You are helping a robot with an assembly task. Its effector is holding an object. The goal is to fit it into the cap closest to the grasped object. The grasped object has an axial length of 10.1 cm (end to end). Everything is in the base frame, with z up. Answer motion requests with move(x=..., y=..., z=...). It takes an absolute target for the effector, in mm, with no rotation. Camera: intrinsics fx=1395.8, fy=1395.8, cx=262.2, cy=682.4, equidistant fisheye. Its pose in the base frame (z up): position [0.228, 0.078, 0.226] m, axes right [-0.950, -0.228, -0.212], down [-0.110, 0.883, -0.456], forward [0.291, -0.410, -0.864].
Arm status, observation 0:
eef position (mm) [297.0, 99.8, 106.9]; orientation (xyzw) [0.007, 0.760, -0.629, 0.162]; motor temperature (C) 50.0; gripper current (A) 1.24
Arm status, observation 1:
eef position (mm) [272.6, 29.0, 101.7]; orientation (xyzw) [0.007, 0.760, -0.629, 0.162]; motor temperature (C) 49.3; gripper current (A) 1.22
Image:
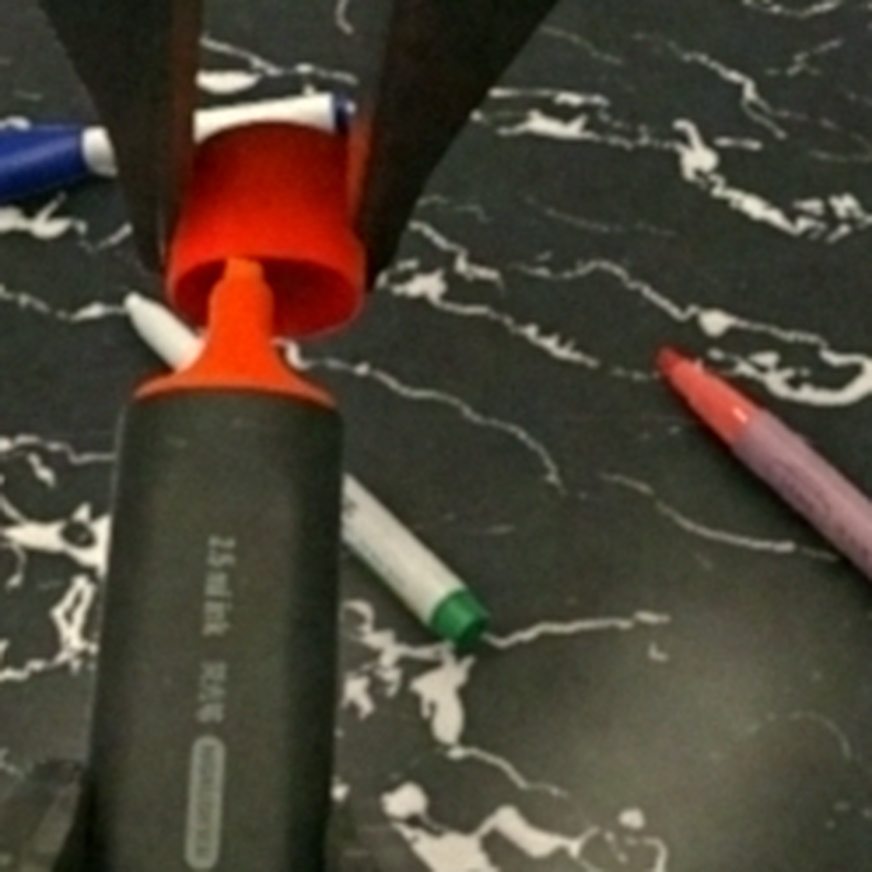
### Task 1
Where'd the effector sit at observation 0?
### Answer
[297.0, 99.8, 106.9]

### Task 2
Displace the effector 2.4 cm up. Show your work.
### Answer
Now at [272.6, 29.0, 101.7]
Move by [0.0, 0.0, 24.0]
x: 272.6 + 0.0 = 272.6
y: 29.0 + 0.0 = 29.0
z: 101.7 + 24.0 = 125.7
Answer: move(x=272.6, y=29.0, z=125.7)

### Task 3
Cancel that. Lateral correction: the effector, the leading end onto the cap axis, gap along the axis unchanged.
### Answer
move(x=272.2, y=29.3, z=91.2)
